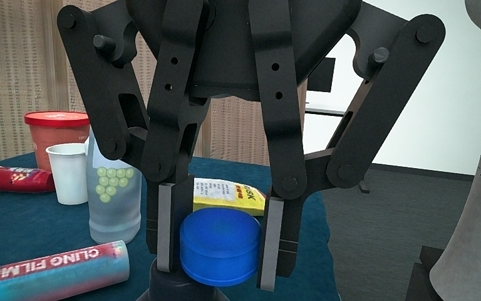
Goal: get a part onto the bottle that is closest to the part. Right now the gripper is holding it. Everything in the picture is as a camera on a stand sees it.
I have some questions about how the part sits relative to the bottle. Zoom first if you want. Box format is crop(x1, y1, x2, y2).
crop(130, 81, 350, 301)
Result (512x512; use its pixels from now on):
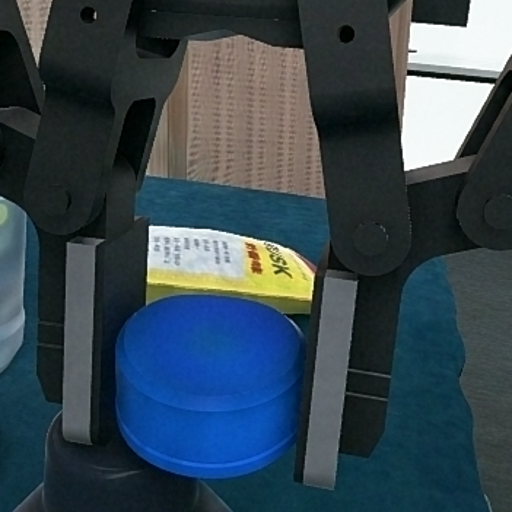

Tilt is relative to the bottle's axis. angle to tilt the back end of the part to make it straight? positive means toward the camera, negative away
-8°

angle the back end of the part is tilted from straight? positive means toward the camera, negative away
+8°

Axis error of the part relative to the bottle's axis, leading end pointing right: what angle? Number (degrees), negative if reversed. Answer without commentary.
3

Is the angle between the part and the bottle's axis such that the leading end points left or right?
Right

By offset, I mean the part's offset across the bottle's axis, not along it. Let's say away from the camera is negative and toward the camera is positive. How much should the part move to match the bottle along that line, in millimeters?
-2.7 mm

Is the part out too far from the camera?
No
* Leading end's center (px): (212, 405)
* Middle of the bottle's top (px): (124, 425)
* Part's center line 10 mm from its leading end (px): (213, 360)
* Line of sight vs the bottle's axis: 55 degrees
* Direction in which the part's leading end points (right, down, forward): [-0.04, 0.93, 0.37]
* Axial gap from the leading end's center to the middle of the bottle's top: 6.2 mm
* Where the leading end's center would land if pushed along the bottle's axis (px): (209, 435)
